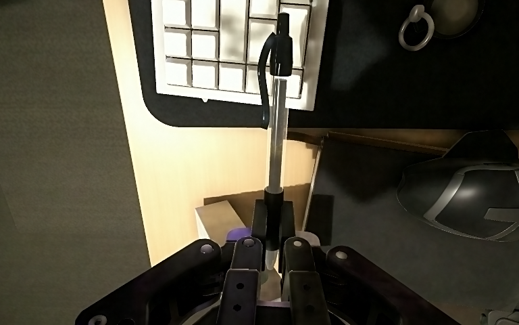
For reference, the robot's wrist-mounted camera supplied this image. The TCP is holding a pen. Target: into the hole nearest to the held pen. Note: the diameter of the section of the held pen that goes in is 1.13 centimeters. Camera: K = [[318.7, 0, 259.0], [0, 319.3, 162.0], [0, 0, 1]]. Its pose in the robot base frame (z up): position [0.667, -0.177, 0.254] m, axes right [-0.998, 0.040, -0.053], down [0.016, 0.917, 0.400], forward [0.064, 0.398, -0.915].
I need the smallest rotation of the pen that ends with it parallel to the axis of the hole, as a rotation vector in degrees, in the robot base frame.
[-1, 0, 4]
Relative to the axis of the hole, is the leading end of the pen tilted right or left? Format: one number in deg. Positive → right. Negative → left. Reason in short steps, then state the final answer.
Leading end at (270, 268)
50 mm back along its center line: (273, 197)
If it were straight, that would be at (267, 197)
The difference has a component of 6.0 px right
At about 1.8 px/mm, that's 6.0 / 1.8 = 3.3 mm
Its back end leans asin(3.3 / 50) = 4° that way, so its leading end points left
So: -4
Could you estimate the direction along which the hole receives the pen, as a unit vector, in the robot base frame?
[0.00, 1.00, 0.00]
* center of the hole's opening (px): (255, 276)
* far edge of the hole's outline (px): (255, 267)
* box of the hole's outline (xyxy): [243, 267, 268, 285]
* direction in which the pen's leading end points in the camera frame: [-0.03, 0.92, 0.39]
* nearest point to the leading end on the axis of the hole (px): (255, 265)
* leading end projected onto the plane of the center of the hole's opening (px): (270, 278)
